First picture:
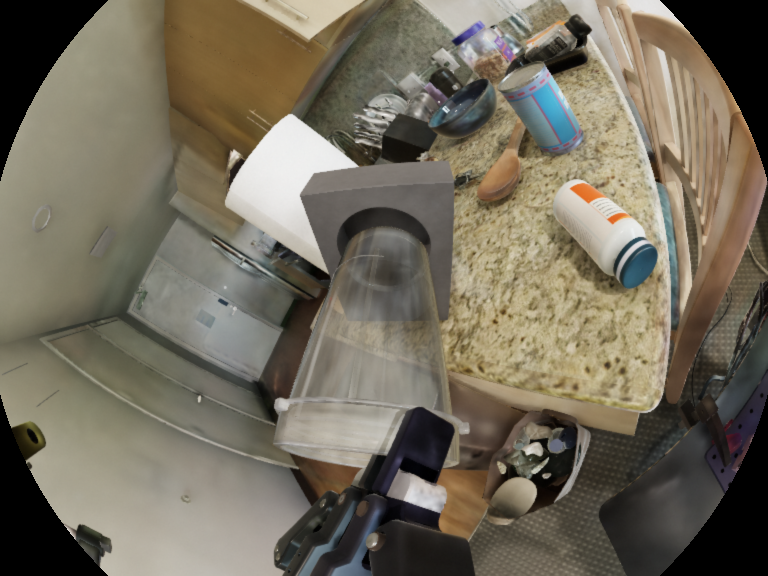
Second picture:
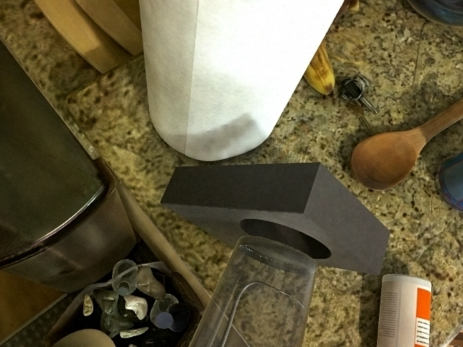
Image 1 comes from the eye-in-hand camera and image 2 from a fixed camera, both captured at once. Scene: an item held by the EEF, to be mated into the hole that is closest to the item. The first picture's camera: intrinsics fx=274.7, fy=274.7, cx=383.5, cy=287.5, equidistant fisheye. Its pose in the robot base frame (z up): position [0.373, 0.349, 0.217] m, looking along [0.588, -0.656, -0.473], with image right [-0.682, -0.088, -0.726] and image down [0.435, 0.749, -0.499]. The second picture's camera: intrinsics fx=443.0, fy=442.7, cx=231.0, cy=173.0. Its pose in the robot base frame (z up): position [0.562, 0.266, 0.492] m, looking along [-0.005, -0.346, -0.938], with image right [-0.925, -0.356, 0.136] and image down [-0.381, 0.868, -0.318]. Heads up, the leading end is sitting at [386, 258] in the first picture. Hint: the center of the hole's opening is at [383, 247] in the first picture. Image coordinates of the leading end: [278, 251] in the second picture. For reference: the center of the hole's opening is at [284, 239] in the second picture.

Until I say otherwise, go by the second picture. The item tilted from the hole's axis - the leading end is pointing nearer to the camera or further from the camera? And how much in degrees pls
0°

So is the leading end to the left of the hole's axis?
Yes

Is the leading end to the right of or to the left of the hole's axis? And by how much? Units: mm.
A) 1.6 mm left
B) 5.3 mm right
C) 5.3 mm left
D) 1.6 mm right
A

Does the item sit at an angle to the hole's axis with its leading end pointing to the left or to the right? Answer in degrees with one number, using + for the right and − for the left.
-1

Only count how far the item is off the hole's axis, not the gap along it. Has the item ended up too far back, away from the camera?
Yes

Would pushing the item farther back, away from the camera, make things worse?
Yes
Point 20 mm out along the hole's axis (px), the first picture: [381, 263]
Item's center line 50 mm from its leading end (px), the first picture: [381, 305]
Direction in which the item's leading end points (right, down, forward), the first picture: [0.07, -0.75, 0.66]
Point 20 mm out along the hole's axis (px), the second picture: [276, 261]
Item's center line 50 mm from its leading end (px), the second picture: [259, 308]
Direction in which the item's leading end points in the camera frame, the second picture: [0.34, -0.88, 0.34]
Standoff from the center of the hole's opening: 10.3 mm
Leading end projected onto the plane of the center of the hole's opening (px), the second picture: [282, 240]
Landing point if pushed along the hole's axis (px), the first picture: [387, 251]

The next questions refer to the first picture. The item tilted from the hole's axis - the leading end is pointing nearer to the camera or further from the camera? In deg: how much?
0°

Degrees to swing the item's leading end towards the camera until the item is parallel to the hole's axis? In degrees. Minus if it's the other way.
0
